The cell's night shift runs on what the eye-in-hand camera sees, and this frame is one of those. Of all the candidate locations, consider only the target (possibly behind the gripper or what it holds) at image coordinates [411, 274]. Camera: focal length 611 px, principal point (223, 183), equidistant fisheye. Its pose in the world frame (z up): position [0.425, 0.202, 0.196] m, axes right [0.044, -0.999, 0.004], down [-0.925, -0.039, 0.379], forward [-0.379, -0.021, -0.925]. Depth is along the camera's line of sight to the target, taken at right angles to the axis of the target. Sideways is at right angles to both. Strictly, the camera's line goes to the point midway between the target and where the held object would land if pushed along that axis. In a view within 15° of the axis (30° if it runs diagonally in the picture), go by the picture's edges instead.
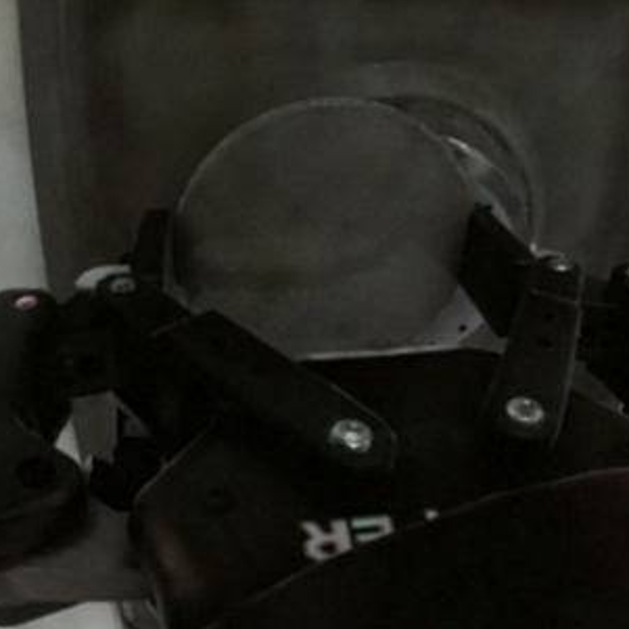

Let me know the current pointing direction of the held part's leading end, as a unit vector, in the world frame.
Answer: [-0.02, 0.03, -1.00]

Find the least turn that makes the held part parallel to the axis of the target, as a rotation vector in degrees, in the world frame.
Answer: [-2, -1, 0]

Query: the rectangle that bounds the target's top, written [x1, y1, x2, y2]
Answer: [298, 167, 513, 363]

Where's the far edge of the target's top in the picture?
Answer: (441, 352)

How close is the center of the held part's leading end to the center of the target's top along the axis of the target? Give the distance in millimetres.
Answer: 8.9 mm

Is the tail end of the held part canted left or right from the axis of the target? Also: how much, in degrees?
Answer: 2 degrees right

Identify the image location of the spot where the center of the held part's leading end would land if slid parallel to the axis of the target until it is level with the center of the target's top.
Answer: (322, 232)

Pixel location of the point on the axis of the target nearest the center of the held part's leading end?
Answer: (419, 290)

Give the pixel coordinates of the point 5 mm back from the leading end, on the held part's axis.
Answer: (330, 256)

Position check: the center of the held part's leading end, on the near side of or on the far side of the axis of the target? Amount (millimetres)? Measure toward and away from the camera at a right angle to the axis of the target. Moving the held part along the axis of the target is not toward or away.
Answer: 25.7 mm to the near side

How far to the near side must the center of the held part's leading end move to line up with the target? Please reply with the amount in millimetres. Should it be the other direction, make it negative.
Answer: -25.7

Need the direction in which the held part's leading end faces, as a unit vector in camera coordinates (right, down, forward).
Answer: [-0.04, -0.36, 0.93]

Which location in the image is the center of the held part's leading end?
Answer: (327, 247)

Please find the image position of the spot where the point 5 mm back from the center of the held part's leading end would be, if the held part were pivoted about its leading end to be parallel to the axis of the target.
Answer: (330, 256)
